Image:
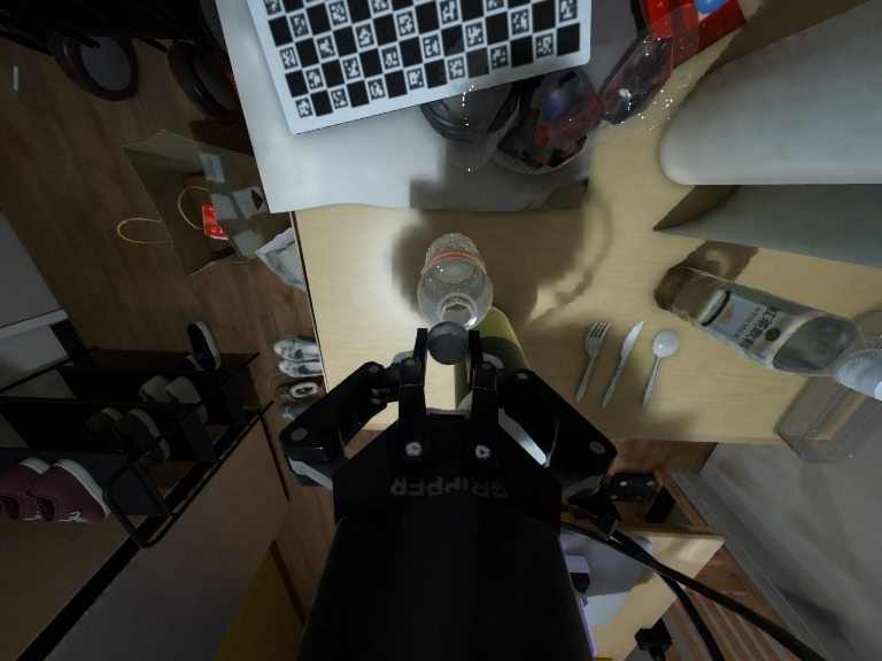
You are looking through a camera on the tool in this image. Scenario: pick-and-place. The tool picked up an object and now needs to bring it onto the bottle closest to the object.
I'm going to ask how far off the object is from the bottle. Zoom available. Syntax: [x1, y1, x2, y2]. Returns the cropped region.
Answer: [400, 290, 520, 410]
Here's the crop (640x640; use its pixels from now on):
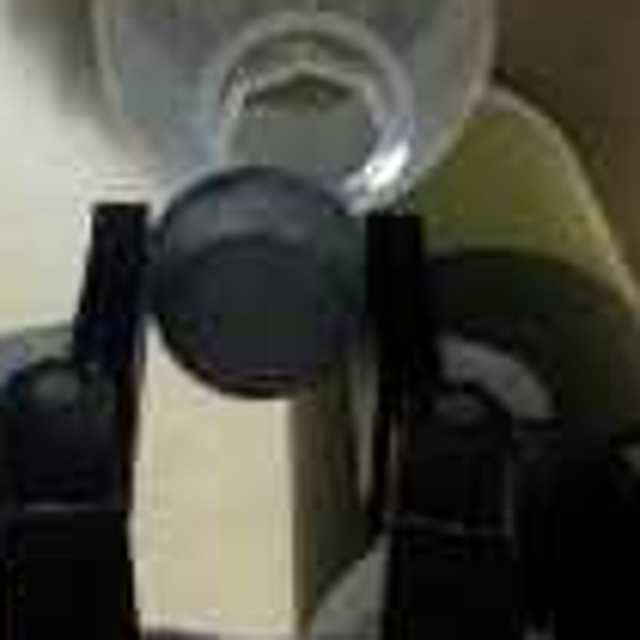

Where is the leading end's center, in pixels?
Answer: (258, 268)

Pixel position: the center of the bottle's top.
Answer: (305, 146)

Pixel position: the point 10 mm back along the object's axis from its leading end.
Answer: (257, 312)

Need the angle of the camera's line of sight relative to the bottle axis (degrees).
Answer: 23.8°

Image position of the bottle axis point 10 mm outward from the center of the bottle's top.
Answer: (308, 178)

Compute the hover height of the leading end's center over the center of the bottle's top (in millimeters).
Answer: 15.4 mm

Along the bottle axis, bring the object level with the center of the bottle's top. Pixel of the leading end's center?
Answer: (258, 215)

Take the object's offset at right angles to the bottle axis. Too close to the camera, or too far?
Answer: Too far.

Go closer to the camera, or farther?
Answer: Closer.
